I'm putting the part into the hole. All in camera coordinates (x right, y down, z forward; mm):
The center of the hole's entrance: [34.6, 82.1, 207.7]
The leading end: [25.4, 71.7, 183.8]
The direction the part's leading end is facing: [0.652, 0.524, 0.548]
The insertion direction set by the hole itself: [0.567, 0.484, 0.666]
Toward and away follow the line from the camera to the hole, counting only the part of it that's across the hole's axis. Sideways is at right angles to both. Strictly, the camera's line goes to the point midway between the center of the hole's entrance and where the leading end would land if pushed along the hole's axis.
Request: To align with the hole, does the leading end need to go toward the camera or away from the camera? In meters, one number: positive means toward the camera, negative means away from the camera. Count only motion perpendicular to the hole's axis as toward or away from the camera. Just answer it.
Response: -0.009
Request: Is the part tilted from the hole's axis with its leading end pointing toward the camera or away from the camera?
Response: toward
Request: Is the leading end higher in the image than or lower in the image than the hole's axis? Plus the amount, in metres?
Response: 0.001 m lower
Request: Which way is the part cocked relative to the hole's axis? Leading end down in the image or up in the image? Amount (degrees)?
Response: 2° down
